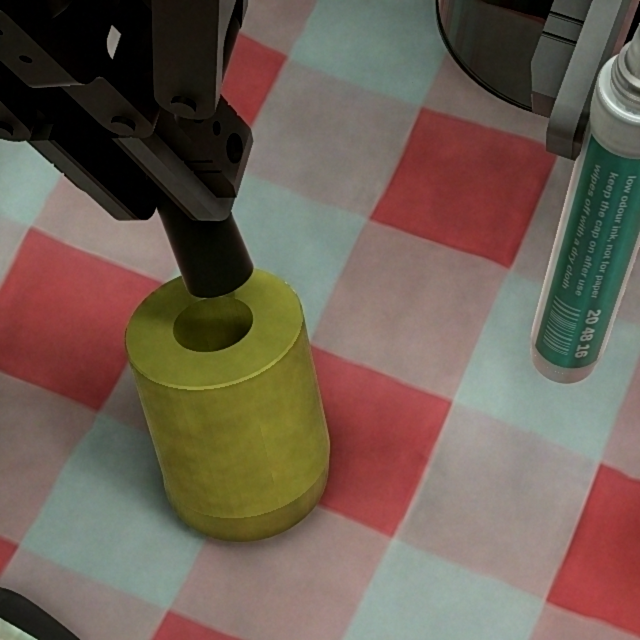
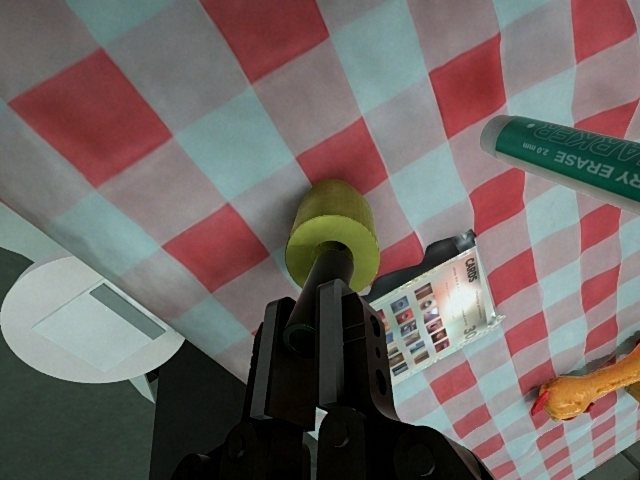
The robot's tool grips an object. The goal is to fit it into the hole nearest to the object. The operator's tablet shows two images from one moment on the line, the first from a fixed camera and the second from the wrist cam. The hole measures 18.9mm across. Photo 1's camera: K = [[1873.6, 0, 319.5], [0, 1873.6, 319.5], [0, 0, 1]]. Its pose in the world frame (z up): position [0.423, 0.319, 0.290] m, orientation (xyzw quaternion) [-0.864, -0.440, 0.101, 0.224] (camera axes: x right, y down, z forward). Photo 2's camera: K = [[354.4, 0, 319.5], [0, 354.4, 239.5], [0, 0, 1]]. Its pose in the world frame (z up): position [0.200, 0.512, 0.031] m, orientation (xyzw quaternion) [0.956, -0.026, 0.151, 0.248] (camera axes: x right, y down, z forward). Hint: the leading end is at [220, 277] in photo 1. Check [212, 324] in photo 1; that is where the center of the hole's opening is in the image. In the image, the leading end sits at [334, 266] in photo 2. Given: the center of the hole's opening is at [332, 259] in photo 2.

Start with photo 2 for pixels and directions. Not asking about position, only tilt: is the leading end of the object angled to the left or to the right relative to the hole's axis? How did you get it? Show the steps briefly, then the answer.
Leading end at [334, 266]
30 mm back along its center line: [315, 313]
If it were straight, that would be at [331, 311]
The difference has a component of 16.2 px to the left
At about 3.04 px/mm, that's 16.2 / 3.04 = 5.3 mm
Its back end leans asin(5.3 / 30) = 10° that way, so its leading end points to the right
So: Right

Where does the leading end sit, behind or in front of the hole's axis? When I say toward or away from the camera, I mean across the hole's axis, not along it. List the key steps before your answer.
Photo 2: leading end at [334, 266], hole at [332, 259]
Photo 1: leading end at [220, 277], hole at [212, 324]
Let g be the gap along the axis, d the offset away from photo 2's camera, and s the offset to the right in photo 2
s ≈ 1.3 mm
In photo 2 it looks 2.6 mm out along the axis: 0.48 g + 0.88 d - 0.01 s = 2.6
In photo 1 it looks 9.8 mm out along the axis: 0.76 g - 0.24 d - 0.61 s = 9.8
Solving: g = 12.7 mm, d = -4.0 mm
So: In front

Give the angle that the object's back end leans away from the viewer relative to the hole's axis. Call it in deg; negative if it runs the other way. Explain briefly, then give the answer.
If it were straight, the object would be seen about 30° from end-on
It's seen about 34° from end-on
Its back end leans 34 - 30 = 4° away from the viewer, so its leading end points toward the viewer
So: 4

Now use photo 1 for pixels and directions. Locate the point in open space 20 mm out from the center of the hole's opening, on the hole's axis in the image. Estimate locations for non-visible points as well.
[196, 258]

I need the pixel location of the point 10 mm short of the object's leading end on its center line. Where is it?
[206, 242]

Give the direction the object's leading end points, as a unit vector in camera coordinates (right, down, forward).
[0.29, 0.79, 0.55]

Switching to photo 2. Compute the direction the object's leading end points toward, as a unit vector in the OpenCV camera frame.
[0.25, -0.45, 0.86]

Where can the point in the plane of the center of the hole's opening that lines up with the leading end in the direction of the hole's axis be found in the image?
[335, 252]

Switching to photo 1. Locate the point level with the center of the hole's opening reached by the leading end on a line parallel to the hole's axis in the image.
[230, 318]
